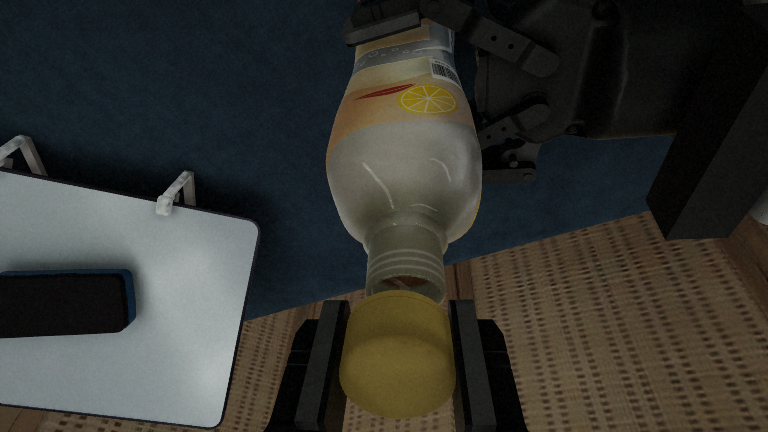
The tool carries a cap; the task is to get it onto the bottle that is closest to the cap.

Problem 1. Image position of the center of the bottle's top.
[405, 296]

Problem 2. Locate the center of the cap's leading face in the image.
[398, 330]

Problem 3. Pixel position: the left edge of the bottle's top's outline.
[364, 295]

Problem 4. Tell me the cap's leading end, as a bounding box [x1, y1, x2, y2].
[347, 289, 451, 367]

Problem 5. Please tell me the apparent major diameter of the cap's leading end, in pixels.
104 px

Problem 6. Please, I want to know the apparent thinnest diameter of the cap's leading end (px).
78 px

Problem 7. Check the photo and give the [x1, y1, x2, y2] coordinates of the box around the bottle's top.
[365, 273, 445, 315]

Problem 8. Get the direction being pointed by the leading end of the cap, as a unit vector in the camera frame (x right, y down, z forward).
[0.06, -0.47, 0.88]

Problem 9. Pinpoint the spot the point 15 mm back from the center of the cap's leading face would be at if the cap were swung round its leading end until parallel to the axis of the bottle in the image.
[397, 382]

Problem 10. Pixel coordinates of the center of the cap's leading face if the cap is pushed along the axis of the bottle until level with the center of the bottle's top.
[399, 292]

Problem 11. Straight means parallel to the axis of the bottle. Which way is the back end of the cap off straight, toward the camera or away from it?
Toward the camera, by 19°.

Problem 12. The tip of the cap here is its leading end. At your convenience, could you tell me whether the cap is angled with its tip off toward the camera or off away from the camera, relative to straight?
Away

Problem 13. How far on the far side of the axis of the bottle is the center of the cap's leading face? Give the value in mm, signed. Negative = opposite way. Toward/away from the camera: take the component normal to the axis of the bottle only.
-2

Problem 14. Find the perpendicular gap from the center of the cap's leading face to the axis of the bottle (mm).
3 mm
